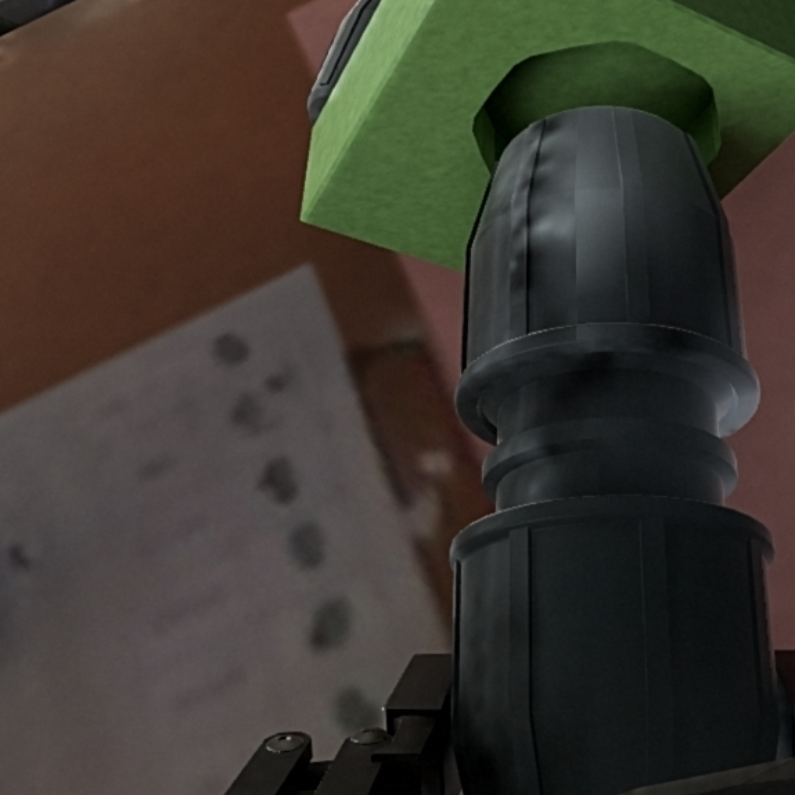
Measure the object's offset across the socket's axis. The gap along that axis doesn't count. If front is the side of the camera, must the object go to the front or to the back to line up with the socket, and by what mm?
To the front, 4.2 mm.
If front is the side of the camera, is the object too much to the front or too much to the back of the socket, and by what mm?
Too much to the back, 4.2 mm.
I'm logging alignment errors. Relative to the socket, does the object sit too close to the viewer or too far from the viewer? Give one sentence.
It sits too far from the viewer.
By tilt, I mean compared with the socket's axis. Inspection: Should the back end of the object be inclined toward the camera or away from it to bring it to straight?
The back end should be inclined 5° toward the camera.
